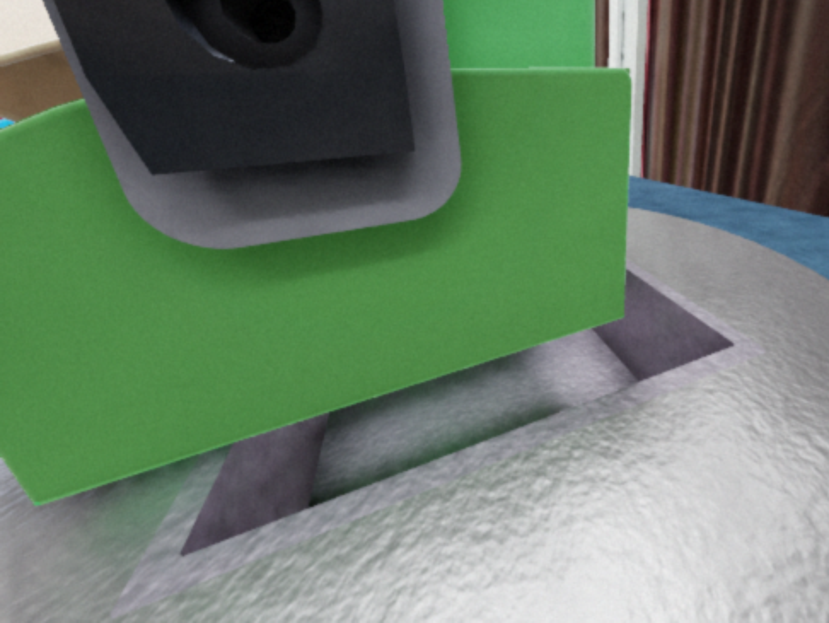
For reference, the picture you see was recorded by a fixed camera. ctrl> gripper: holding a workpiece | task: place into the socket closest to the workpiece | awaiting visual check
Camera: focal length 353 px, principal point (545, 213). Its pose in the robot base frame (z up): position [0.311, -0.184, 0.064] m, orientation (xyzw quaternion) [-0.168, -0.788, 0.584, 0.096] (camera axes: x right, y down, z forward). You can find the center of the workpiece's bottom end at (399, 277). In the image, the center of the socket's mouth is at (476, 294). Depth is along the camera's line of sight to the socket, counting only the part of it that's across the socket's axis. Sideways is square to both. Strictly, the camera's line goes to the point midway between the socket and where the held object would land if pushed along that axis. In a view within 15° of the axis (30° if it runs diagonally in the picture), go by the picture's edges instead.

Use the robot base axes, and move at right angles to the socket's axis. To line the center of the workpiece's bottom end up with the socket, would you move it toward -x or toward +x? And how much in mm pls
-x, 14 mm
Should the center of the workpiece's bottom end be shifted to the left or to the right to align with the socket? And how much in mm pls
right, 14 mm
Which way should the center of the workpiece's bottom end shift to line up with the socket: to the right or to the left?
right
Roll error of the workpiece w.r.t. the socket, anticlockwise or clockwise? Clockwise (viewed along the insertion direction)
anticlockwise
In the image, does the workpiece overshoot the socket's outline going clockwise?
No.
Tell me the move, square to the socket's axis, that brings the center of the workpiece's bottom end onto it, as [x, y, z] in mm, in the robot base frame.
[-13.5, 7.3, 0.0]
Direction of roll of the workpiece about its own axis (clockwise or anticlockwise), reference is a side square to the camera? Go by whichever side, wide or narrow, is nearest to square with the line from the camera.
clockwise
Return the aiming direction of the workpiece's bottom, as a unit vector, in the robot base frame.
[0.00, -0.01, -1.00]
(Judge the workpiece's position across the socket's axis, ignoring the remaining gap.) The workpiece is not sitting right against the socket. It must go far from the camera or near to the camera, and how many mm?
Near to the camera, by 7 mm.
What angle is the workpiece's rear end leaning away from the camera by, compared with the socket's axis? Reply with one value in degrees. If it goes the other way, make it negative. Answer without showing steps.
-0.7
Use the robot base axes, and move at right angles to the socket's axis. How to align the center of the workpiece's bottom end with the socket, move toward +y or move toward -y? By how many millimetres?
+y, 7 mm
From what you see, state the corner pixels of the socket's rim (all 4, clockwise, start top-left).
(320, 263), (558, 221), (736, 344), (177, 558)
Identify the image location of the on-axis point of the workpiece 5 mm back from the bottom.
(395, 254)
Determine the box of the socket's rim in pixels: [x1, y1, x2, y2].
[177, 221, 736, 558]
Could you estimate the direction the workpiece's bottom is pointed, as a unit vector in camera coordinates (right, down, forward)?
[0.04, 0.95, 0.31]
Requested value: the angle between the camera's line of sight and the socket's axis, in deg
60.8°
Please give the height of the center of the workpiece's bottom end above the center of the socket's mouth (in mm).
3 mm
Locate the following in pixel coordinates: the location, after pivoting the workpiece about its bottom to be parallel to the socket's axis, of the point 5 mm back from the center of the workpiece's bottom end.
(395, 254)
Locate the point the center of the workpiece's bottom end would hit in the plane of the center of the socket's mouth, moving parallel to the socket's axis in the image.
(402, 292)
